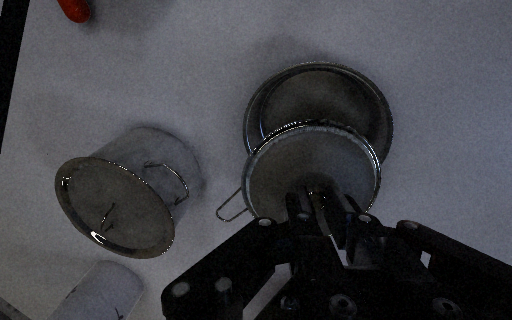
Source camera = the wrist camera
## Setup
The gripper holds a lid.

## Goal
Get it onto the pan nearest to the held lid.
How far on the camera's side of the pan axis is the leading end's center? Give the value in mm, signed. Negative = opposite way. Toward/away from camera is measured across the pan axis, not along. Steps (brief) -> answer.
Leading end at x=309, y=185, pan at x=312, y=138
Gap along the axis ≈ 13.2 mm
Pushed straight on, it lands at x=310, y=175
Its miss has a component of 37.1 px further from the camera
Scale that way ≈ 1.24 px/mm
Offset = 37.1 / 1.24 = 29.9 mm
=> -29.9
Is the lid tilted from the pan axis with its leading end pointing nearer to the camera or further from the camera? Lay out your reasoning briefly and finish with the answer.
Leading end at x=309, y=185
20 mm back along its center line: x=314, y=202
If it were straight, that would be at x=308, y=204
The difference has a component of 2.3 px nearer to the camera
At about 1.25 px/mm, that's 2.3 / 1.25 = 1.8 mm
Its back end leans asin(1.8 / 20) = 5° that way, so its leading end points further from the camera
=> Further
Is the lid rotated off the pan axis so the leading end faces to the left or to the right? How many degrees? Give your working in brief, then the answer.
Leading end at x=309, y=185
20 mm back along its center line: x=314, y=202
If it were straight, that would be at x=308, y=204
The difference has a component of 6.5 px to the right
At about 1.64 px/mm, that's 6.5 / 1.64 = 4.0 mm
Its back end leans asin(4.0 / 20) = 12° that way, so its leading end points to the left
=> Left, 12°
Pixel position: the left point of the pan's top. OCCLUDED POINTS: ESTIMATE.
x=241, y=132
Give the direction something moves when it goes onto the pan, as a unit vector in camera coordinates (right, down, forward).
[0.22, -0.50, 0.84]
